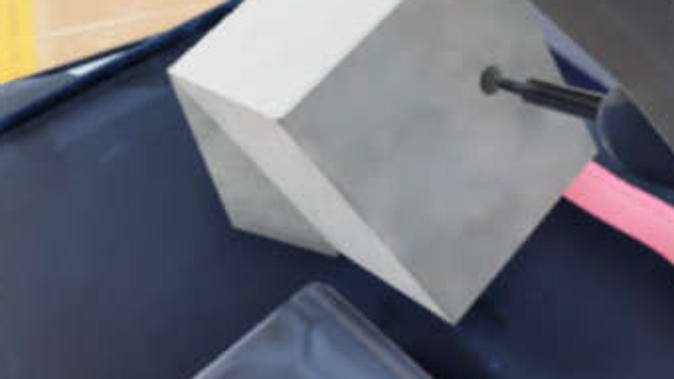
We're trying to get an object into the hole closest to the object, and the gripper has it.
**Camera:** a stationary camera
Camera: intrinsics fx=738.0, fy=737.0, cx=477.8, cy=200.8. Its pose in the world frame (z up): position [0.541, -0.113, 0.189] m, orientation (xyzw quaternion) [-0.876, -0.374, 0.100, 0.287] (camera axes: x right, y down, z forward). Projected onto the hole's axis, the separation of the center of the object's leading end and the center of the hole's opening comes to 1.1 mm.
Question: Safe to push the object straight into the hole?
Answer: Yes. It's lined up and straight, so push it straight in.
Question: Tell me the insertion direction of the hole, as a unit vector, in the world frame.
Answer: [-0.90, 0.00, -0.44]
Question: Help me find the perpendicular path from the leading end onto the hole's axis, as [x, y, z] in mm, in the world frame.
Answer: [0.0, 0.1, 0.1]
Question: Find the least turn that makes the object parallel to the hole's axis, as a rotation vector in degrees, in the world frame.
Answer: [0, -1, -1]
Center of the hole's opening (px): (491, 80)
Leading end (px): (494, 81)
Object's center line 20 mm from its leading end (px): (570, 101)
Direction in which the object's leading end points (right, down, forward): [-0.66, -0.29, 0.70]
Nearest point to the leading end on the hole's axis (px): (494, 81)
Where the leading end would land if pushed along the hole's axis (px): (491, 80)
